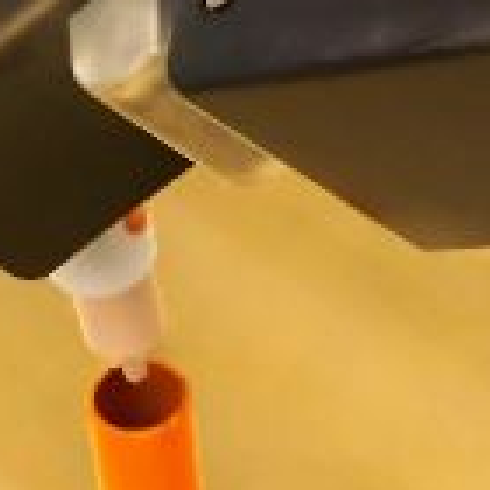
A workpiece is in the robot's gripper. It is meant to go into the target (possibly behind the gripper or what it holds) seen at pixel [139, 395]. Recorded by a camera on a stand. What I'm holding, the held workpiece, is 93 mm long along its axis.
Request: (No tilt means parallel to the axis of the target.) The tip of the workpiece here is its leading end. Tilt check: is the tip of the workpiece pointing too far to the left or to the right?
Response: right
